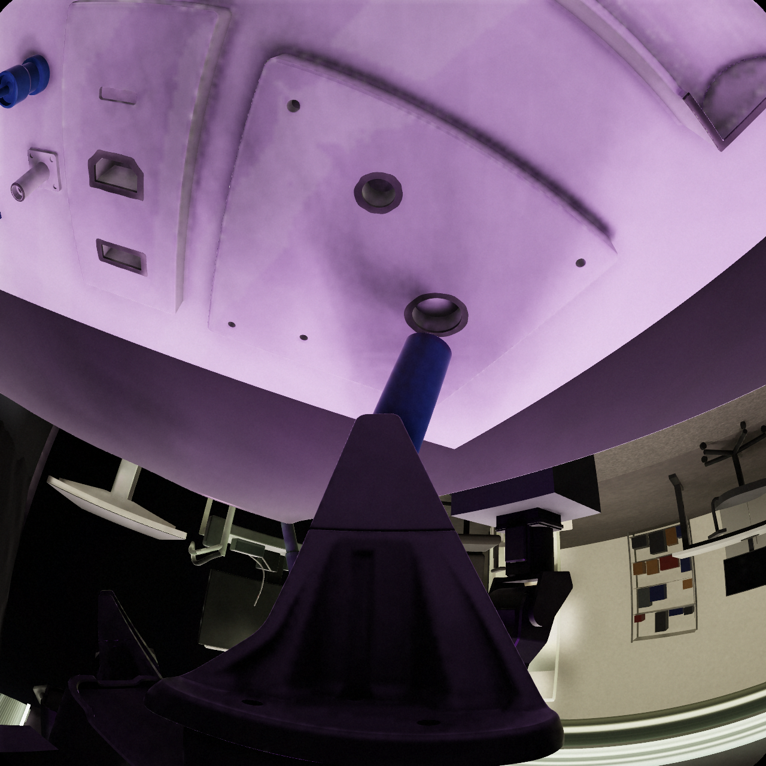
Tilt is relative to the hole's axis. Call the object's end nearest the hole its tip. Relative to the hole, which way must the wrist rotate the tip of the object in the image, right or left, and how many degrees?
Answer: Left, 15 degrees
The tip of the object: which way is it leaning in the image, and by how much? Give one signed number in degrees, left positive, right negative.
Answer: -15°
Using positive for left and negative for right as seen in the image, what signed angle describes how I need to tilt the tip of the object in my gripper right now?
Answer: 15°
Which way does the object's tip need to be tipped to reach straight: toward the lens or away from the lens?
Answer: Toward the lens, by 2°.
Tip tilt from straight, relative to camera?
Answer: 2° away from the camera.
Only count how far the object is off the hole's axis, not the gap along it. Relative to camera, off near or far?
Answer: Far
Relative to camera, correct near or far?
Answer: Near
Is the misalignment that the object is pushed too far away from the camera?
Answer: Yes
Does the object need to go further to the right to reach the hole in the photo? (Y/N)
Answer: Y
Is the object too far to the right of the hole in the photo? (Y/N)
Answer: N
